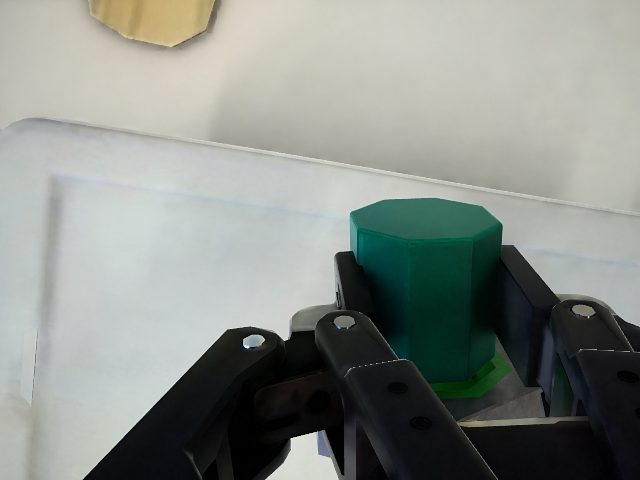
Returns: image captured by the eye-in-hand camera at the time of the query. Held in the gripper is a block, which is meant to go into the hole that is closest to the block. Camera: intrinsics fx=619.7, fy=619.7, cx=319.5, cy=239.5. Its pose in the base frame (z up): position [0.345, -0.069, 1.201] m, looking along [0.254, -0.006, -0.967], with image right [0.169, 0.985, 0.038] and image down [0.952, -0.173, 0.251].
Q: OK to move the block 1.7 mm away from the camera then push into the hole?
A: No. Swing the block's back end 5 degrees away from the camera, pivoting on its leading end. Then make that move, and slide it straight in.

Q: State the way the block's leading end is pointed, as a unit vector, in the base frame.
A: [0.99, -0.13, -0.09]

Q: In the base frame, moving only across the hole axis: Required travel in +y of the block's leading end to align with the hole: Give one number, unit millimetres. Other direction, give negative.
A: 0.3

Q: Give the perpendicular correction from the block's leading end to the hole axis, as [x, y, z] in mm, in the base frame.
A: [0.0, 0.3, -1.7]

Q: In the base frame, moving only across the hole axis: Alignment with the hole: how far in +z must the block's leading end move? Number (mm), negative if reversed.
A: -1.7

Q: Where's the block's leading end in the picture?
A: (420,349)

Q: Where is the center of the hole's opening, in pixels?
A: (420,357)

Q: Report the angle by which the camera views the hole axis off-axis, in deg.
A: 65 degrees

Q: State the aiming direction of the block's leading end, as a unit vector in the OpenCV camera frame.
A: [0.03, 0.94, 0.34]

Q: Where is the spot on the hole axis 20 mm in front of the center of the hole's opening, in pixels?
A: (422,292)

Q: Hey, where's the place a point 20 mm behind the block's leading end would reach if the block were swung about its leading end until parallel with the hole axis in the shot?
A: (422,282)

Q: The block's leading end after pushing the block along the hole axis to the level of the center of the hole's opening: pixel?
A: (420,360)
